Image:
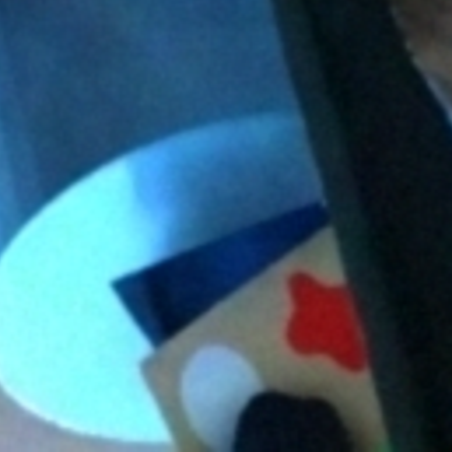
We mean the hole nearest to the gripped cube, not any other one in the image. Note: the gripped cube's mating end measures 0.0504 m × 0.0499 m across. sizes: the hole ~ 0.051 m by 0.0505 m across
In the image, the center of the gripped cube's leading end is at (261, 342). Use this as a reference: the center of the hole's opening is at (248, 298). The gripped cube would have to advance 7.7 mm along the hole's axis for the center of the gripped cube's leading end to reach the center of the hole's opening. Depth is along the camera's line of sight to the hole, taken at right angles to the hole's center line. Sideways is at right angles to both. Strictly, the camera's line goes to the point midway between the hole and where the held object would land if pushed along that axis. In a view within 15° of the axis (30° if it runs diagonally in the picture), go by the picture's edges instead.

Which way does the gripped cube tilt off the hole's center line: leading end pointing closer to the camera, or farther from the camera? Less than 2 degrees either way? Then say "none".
none
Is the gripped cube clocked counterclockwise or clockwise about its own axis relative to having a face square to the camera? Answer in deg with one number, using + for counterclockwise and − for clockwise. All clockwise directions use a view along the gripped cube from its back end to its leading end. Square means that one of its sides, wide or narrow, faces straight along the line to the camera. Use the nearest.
-1.2
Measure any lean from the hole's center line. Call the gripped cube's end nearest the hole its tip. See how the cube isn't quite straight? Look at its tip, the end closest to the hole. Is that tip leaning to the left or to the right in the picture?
Left
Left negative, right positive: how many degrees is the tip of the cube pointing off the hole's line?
-12.9°
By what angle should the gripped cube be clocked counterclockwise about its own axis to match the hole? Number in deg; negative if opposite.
+0.8
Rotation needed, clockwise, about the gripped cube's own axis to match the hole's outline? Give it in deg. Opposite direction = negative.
-0.8
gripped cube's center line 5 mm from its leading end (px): (278, 369)
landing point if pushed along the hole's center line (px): (244, 300)
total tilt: 12.9 degrees
